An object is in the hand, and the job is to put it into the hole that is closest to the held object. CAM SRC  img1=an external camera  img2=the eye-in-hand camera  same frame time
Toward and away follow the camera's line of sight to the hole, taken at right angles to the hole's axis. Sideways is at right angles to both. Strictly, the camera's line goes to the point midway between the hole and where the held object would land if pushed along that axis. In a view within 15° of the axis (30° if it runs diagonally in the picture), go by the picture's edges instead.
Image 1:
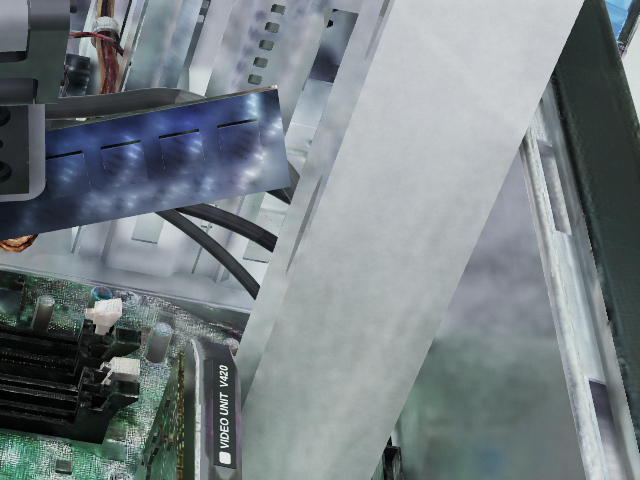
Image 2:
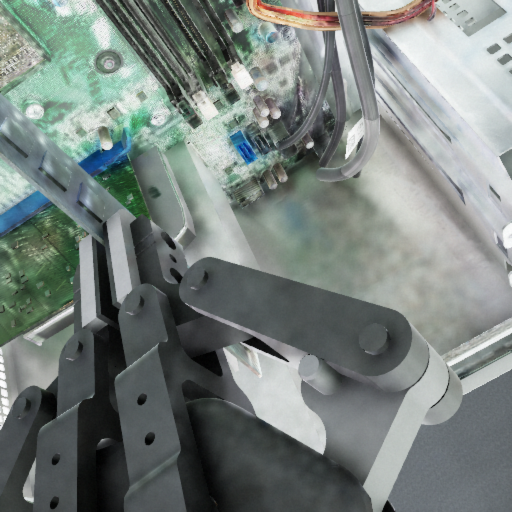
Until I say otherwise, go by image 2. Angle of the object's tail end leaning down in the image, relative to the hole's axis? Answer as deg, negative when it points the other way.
-3
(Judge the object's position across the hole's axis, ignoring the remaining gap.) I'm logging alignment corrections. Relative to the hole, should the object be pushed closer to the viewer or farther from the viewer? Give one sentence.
It should be pushed farther from the viewer.
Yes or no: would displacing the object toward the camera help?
No
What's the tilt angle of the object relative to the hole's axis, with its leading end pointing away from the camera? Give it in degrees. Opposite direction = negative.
-23
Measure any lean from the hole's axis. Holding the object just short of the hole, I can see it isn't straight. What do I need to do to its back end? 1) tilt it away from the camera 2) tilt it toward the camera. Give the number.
2
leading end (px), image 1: (283, 136)
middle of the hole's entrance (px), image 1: (303, 225)
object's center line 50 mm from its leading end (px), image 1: (72, 176)
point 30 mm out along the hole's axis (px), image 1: (179, 201)
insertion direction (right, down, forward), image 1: [0.96, 0.18, 0.22]
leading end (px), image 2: (254, 348)
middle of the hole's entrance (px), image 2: (224, 338)
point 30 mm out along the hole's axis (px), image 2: (187, 311)
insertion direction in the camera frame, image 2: [0.39, 0.44, 0.81]
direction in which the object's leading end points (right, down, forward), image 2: [0.60, 0.61, 0.51]
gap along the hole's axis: 9 mm
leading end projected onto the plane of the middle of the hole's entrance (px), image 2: (263, 355)
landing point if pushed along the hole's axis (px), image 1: (319, 143)
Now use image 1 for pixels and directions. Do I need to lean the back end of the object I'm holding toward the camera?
Yes.
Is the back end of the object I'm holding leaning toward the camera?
No.
